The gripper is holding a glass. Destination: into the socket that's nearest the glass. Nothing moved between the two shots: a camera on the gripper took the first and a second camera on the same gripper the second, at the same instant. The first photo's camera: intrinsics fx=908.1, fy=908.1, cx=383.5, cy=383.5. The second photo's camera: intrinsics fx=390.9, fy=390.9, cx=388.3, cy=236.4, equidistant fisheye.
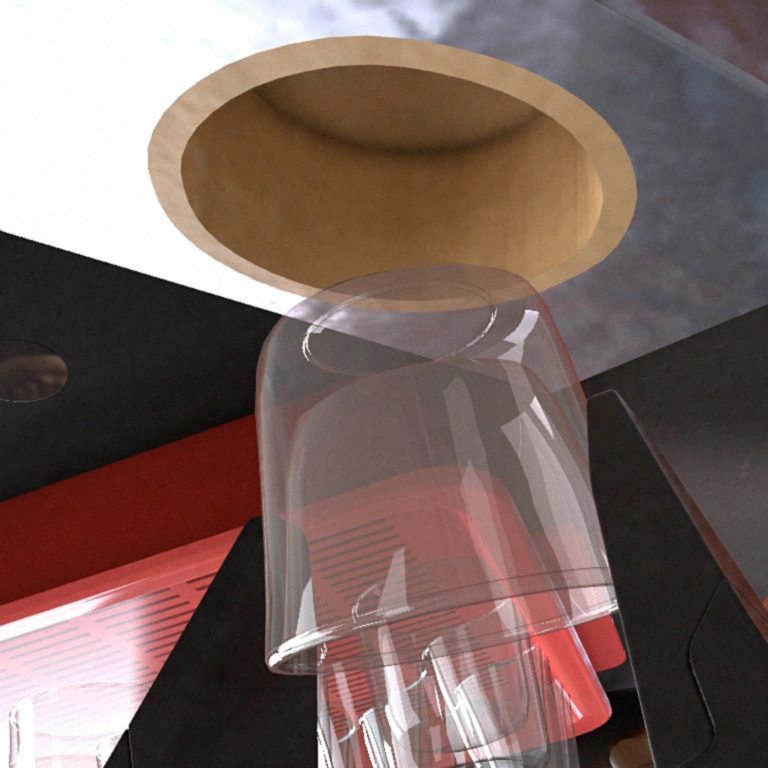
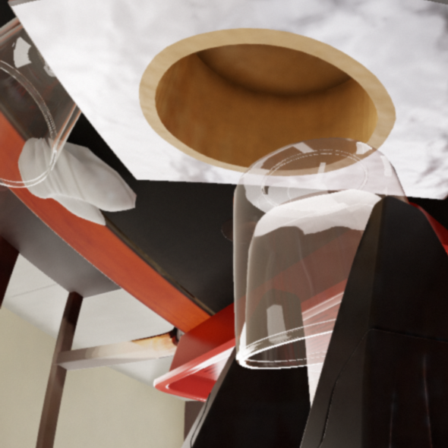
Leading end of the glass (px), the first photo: [403, 327]
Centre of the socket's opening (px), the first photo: [390, 208]
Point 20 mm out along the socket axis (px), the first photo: [378, 345]
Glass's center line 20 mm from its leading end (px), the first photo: [426, 446]
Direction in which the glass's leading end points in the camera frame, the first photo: [-0.17, -0.91, 0.38]
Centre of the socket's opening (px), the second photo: [263, 121]
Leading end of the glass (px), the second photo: [316, 181]
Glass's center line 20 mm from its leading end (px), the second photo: [327, 245]
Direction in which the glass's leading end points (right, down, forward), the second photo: [-0.22, -0.90, 0.37]
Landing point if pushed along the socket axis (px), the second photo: [318, 162]
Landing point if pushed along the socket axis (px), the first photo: [405, 294]
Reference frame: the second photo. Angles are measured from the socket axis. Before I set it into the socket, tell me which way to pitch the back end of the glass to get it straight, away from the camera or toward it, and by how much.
Away from the camera by 9°
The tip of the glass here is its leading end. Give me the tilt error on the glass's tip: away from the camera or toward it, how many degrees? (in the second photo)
Away from the camera, 9°
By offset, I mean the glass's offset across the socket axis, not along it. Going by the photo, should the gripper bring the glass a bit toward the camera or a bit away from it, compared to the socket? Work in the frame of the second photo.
A bit toward the camera, 19.5 mm.
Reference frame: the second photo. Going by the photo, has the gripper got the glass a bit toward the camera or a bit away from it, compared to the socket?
A bit away from the camera, 19.5 mm.
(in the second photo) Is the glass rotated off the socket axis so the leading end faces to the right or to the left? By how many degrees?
10° left
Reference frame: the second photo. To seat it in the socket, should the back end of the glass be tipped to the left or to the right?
left
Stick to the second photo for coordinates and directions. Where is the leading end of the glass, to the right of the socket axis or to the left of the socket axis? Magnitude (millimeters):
15.9 mm right
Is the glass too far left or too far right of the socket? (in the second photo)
right
